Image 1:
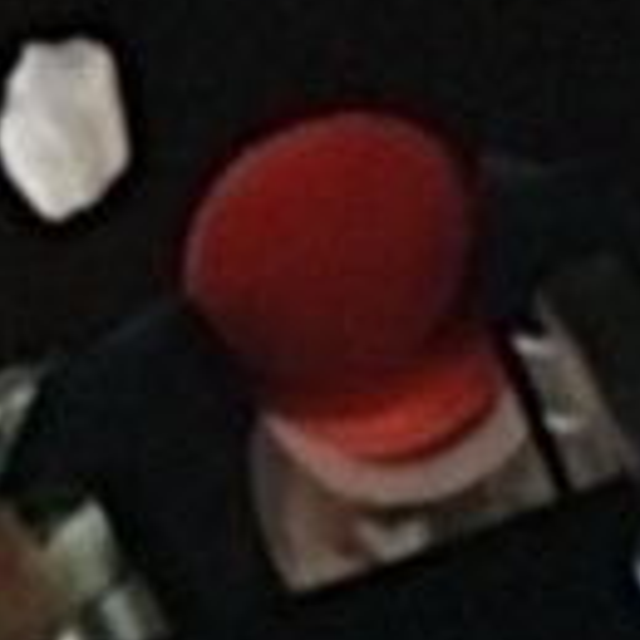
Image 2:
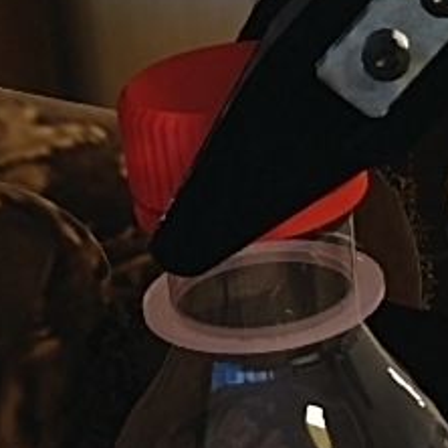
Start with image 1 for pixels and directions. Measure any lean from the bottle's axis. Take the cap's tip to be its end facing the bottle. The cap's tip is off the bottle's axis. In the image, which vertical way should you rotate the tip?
Up
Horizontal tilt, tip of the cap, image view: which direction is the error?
Right
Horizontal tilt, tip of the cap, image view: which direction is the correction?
Left
